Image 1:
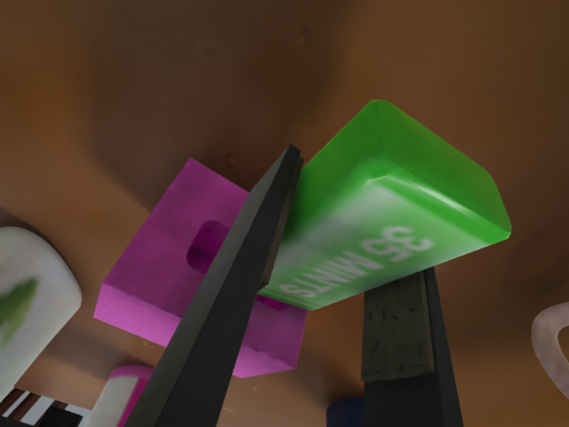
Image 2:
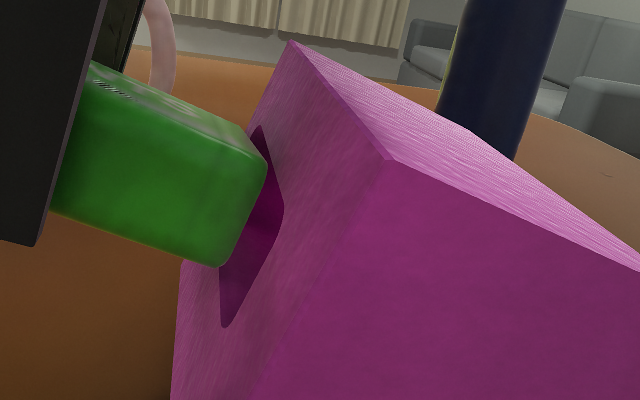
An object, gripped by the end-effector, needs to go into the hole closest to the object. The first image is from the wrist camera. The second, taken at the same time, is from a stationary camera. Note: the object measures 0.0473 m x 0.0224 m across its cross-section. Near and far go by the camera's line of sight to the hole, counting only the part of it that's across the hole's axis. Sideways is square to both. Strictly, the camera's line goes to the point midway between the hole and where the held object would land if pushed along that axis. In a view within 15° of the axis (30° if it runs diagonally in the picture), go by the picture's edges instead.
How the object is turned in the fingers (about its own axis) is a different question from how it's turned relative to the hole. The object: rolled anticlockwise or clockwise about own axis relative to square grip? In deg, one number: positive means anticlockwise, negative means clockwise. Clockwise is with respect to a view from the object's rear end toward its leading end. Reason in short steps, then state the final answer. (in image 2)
Across its leading end, its midline runs from [212, 235] to [255, 141]
Square in the fingers, that would run from [212, 231] to [256, 144]
So it's rolled about 10° anticlockwise
Answer: 10
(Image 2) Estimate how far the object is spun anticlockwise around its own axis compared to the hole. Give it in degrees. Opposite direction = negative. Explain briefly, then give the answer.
Across its leading end, its midline runs from [212, 235] to [255, 141]
Matched to the hole, that would run from [212, 231] to [256, 144]
So it's rolled about 10° anticlockwise
Answer: 10
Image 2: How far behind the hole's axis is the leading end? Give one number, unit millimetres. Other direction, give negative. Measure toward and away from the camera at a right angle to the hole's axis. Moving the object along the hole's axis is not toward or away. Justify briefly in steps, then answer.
Image 2: leading end at [233, 189], hole at [243, 211]
Image 1: leading end at [273, 274], hole at [246, 265]
Let g be the gap along the axis, d the offset away from image 2's camera, and s the offset downward in image 2
s ≈ -3.4 mm
In image 2 it looks 3.6 mm out along the axis: 0.97 g + 0.23 d = 3.6
In image 1 it looks 10.8 mm across the axis (down is positive): 0.65 d - 0.76 s = 10.8
Solving: g = 0.7 mm, d = 12.6 mm
Answer: 12.6
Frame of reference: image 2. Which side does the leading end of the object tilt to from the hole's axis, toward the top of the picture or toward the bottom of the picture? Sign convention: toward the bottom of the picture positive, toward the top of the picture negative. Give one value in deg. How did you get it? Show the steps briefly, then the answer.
Leading end at [233, 189]
30 mm back along its center line: [92, 132]
If it were straight, that would be at [91, 134]
The difference has a component of 2.0 px toward the top of the picture
At about 5.13 px/mm, that's 2.0 / 5.13 = 0.4 mm
Its rear end leans asin(0.4 / 30) = 1° that way, so its leading end points toward the bottom of the picture
Answer: 1
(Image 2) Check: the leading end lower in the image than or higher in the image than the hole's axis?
Higher
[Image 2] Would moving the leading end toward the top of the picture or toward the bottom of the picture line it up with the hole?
Down
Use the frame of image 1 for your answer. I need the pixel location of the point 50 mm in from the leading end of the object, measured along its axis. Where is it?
[350, 227]
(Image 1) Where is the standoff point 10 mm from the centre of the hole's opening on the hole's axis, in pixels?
[257, 256]
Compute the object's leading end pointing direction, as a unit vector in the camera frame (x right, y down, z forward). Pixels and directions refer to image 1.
[-0.52, 0.45, 0.73]
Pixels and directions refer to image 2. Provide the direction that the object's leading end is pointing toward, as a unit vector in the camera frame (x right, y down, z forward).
[0.87, 0.36, 0.34]
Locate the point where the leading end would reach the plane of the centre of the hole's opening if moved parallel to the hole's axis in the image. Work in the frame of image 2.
[236, 190]
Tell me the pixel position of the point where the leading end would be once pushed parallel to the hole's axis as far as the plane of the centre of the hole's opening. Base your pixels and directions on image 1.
[273, 275]
